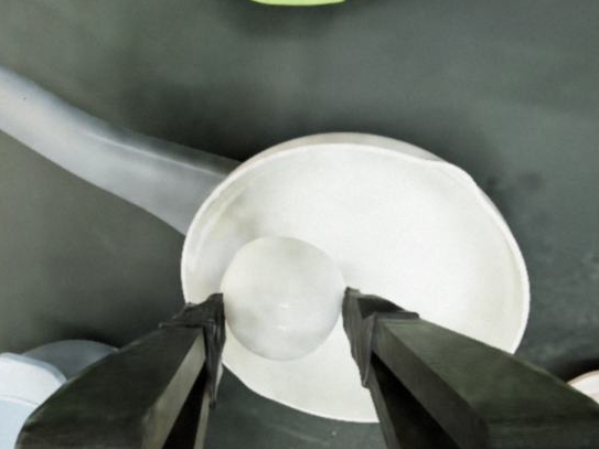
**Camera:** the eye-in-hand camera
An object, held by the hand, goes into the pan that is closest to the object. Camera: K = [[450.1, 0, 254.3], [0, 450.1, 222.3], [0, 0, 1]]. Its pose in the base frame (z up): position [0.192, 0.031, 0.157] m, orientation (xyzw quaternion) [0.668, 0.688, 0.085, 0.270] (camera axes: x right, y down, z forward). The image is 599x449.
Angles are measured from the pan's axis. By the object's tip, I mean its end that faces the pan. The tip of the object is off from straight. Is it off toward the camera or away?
toward

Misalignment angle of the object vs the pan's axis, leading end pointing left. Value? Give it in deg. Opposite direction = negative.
1.7

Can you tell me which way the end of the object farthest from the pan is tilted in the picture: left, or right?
Right

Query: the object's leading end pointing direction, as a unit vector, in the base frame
[-0.10, -0.01, -1.00]

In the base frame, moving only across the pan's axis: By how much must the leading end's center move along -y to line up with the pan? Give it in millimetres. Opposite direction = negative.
-17

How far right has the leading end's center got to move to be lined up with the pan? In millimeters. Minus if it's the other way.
19

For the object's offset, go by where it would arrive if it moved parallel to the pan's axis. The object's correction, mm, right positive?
19 mm

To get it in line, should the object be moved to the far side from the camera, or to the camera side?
To the far side from the camera, 10 mm.

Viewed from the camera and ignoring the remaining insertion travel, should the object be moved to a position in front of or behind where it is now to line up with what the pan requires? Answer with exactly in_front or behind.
behind

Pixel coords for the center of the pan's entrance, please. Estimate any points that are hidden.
(337, 305)

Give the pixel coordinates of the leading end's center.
(285, 281)

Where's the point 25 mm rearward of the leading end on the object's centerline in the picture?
(269, 340)

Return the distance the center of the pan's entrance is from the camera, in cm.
16.1 cm

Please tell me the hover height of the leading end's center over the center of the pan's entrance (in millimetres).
7 mm

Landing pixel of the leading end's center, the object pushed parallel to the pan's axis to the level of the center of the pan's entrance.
(290, 269)

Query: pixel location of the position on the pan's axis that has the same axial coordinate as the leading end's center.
(335, 318)
